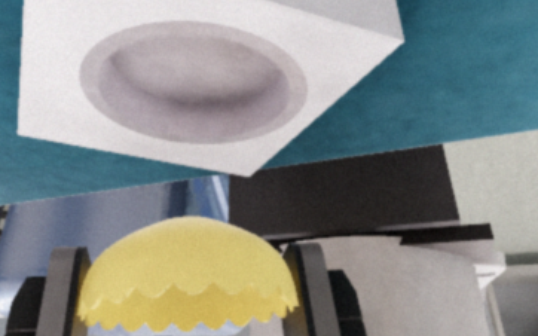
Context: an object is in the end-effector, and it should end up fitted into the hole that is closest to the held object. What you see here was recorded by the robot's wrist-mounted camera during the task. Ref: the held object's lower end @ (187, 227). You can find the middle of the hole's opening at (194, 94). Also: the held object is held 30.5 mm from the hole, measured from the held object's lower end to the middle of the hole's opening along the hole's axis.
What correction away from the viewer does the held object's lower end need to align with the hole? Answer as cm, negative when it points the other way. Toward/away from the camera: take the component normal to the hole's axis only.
-1.2
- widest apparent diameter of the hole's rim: 193 px
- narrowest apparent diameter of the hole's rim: 103 px
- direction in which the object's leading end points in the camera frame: [-0.06, -0.83, 0.56]
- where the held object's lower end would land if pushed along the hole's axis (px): (195, 117)
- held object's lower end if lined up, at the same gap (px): (184, 210)
